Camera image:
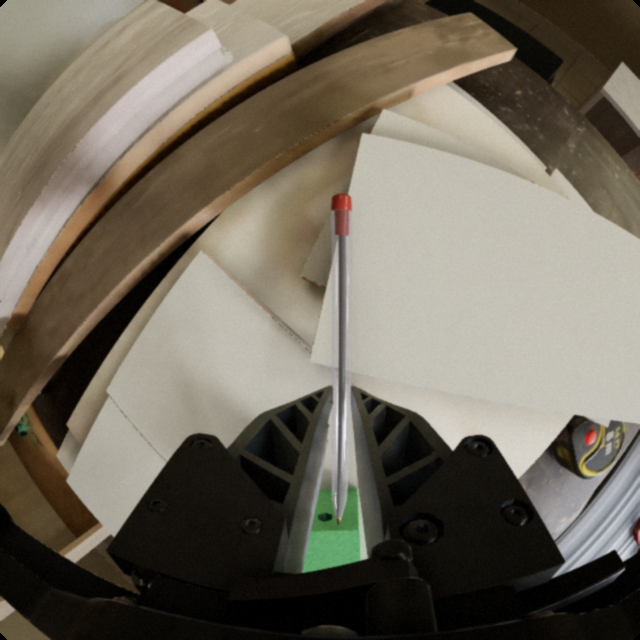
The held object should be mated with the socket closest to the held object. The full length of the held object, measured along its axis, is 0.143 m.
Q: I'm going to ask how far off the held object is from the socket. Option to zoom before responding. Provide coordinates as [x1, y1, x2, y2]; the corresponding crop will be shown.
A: [290, 460, 390, 560]
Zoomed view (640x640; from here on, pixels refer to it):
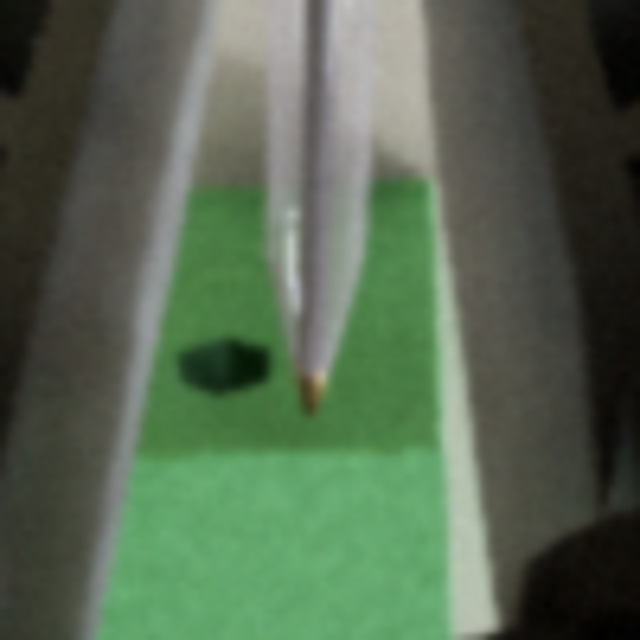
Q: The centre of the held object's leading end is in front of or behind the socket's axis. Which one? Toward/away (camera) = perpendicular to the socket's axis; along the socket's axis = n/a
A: in front
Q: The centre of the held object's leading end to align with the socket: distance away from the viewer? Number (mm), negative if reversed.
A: 9
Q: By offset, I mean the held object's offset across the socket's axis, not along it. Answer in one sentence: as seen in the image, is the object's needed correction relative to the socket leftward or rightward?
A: Its needed correction is leftward.
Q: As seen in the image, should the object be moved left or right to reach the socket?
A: Left
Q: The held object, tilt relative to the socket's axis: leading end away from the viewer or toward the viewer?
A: away
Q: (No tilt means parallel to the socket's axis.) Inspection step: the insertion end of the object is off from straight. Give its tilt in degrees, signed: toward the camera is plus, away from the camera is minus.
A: -12°
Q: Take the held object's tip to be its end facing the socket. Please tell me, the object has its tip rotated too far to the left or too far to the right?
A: Too far to the left.
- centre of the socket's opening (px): [223, 366]
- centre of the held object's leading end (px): [310, 415]
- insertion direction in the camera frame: [0.08, 1.00, -0.02]
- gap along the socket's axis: 1 mm
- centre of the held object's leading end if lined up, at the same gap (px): [222, 359]
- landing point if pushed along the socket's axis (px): [310, 421]
